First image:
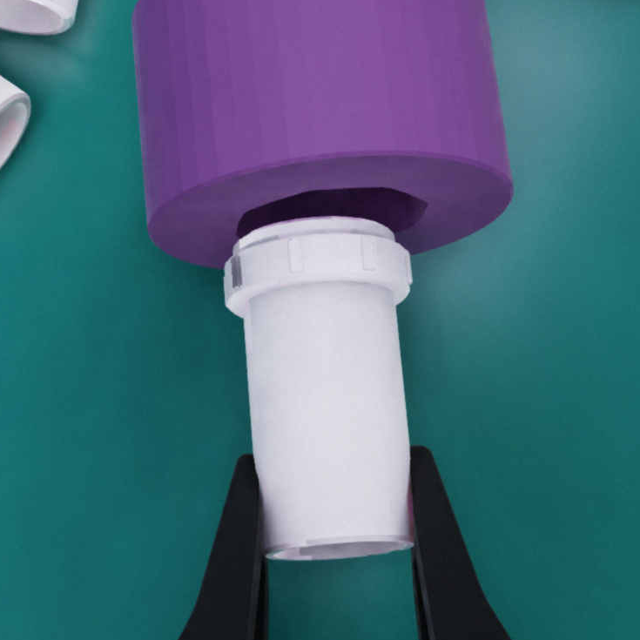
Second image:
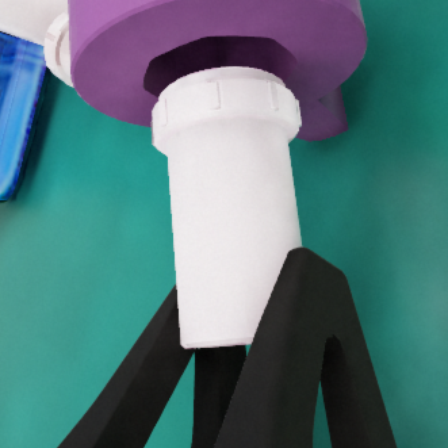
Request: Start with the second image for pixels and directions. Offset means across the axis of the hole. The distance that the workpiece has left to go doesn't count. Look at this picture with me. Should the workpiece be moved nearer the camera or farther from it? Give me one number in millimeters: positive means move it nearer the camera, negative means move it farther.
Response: +5.1 mm
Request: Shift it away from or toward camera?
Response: Toward
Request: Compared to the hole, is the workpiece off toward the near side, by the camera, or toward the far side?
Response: Toward the far side, 5.1 mm.
